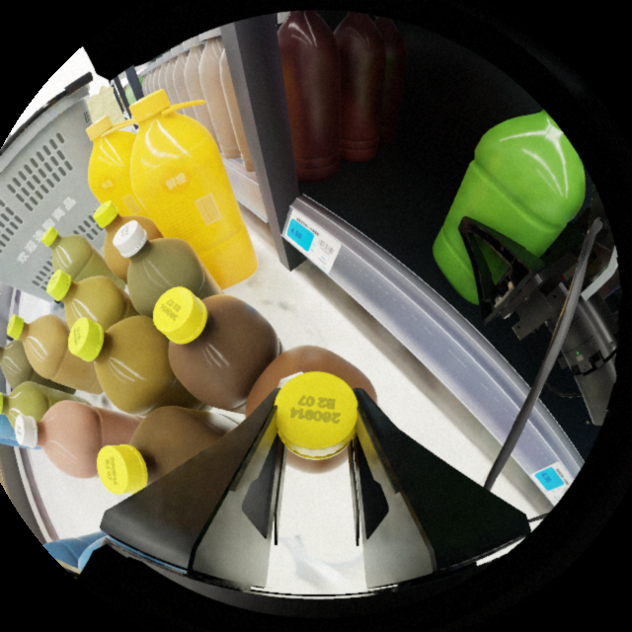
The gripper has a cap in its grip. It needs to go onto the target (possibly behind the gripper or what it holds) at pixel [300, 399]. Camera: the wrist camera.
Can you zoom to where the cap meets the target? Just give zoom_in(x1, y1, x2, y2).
zoom_in(220, 340, 410, 530)
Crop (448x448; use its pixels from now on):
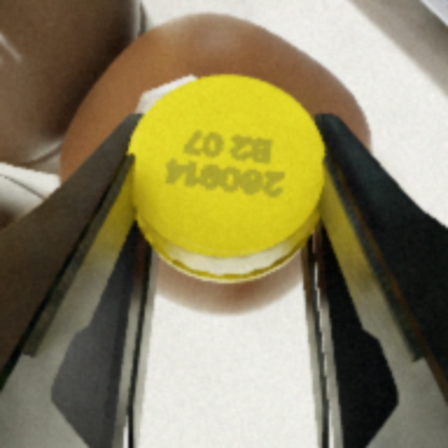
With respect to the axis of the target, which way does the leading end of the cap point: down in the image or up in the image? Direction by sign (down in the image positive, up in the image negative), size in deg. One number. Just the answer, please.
16
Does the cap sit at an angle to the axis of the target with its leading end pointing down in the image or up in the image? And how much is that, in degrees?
down, 16°
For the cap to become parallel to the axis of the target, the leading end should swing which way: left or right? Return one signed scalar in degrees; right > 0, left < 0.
2
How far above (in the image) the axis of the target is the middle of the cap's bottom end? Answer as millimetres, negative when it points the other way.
-10.1
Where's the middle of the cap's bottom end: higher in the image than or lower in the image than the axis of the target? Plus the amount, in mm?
lower, 10.1 mm
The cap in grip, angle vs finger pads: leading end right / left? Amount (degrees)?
0°
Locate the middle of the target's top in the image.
(188, 140)
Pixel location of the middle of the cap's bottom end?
(227, 192)
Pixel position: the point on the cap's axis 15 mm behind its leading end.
(226, 164)
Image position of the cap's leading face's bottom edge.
(227, 282)
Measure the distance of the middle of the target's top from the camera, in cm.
11.1 cm
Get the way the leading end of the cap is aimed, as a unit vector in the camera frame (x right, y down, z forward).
[0.01, 0.66, 0.75]
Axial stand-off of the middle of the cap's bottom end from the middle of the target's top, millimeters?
Can't tell exactly from nearly end-on: probably 6 to 18 mm. A look from the side would help.
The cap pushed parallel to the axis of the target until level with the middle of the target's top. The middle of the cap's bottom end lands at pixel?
(229, 193)
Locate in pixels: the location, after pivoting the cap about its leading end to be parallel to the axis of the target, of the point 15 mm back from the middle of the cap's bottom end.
(222, 191)
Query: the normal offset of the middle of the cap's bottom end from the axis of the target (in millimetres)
12.7 mm
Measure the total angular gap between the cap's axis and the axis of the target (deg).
16°
